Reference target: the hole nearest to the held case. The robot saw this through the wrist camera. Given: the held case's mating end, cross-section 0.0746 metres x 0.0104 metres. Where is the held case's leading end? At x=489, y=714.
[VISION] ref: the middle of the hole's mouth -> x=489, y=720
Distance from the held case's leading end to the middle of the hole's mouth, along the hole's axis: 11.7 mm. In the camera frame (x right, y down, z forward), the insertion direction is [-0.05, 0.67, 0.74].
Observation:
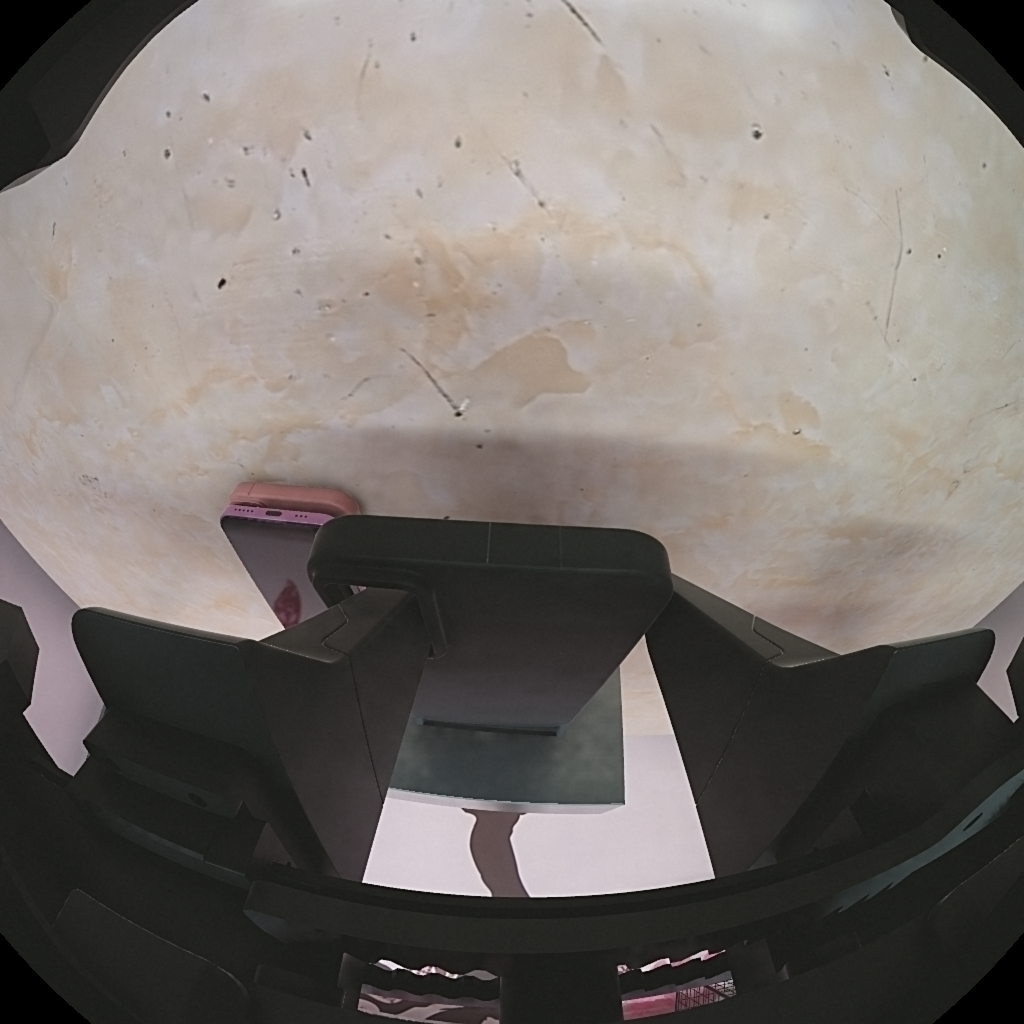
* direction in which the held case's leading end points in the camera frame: [-0.04, 0.60, 0.80]
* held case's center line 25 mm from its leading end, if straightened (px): x=490, y=697
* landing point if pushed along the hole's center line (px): x=489, y=721
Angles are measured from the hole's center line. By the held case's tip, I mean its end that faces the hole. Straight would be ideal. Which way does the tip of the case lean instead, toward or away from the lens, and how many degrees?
Away from the lens, 5°
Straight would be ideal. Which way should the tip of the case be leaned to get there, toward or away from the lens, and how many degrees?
Toward the lens, 5°
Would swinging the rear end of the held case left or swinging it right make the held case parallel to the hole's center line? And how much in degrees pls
right, 1°
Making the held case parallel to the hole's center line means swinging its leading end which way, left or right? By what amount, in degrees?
left, 1°
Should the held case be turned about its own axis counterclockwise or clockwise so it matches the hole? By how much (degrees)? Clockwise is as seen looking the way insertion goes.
clockwise, 2°
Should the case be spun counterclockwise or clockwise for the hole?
Clockwise
